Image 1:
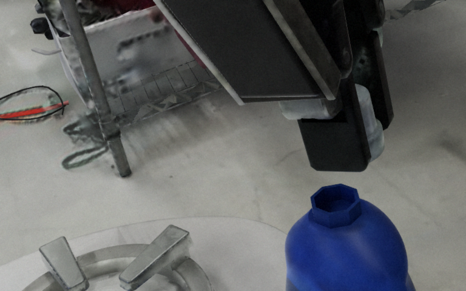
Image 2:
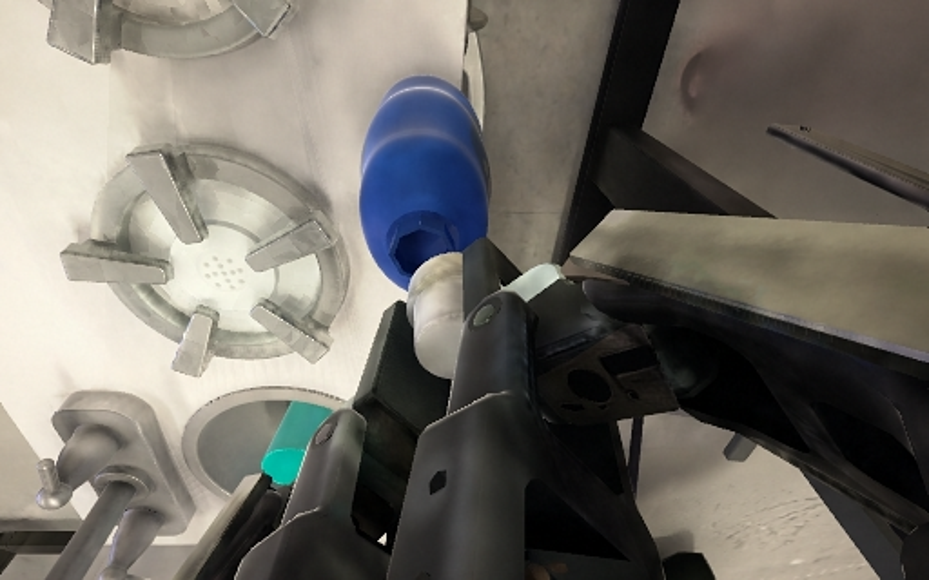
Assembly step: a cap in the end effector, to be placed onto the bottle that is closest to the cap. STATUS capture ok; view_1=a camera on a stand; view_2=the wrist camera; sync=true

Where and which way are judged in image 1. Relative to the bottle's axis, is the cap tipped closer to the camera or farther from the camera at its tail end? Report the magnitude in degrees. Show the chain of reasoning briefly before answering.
Leading end at (351, 150)
10 mm back along its center line: (348, 127)
If it were straight, that would be at (348, 127)
The difference has a component of 0.2 px farther from the camera
At about 1.43 px/mm, that's 0.2 / 1.43 = 0.1 mm
Its tail end leans asin(0.1 / 10) = 1° that way, so its leading end points closer to the camera
So: 1° farther
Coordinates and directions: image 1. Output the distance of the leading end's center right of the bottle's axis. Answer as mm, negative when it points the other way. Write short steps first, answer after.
Leading end at (351, 150), bottle at (334, 198)
Gap along the axis ≈ 19.1 mm
Pushed straight on, it lands at (357, 190)
Its miss has a component of 23.6 px right
Scale that way ≈ 2.62 px/mm
Offset = 23.6 / 2.62 = 9.0 mm
So: 9.0
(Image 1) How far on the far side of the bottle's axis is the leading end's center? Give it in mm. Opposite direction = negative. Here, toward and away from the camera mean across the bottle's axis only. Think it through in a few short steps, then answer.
Image 1: leading end at (351, 150), bottle at (334, 198)
Image 2: leading end at (455, 292), bottle at (422, 254)
Let g be the gap along the axis, d the offset away from image 1's camera, and s the offset to the right in image 1
s ≈ 9.0 mm
In image 1 it looks 16.9 mm out along the axis: 0.8 g + 0.6 d - 0.01 s = 16.9
In image 2 it looks 9.5 mm out along the axis: 0.49 g - 0.82 d + 0.29 s = 9.5
Solving: g = 19.0 mm, d = 3.0 mm
So: 3.0
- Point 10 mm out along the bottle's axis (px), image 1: (331, 177)
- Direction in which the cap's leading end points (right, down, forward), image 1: [0.21, 0.84, 0.51]
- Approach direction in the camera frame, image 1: [0.20, 0.83, 0.52]
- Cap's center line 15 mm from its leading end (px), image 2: (456, 327)
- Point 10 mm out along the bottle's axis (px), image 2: (420, 271)
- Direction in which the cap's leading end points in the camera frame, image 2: [-0.04, -0.54, 0.84]
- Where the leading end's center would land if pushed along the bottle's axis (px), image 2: (453, 257)
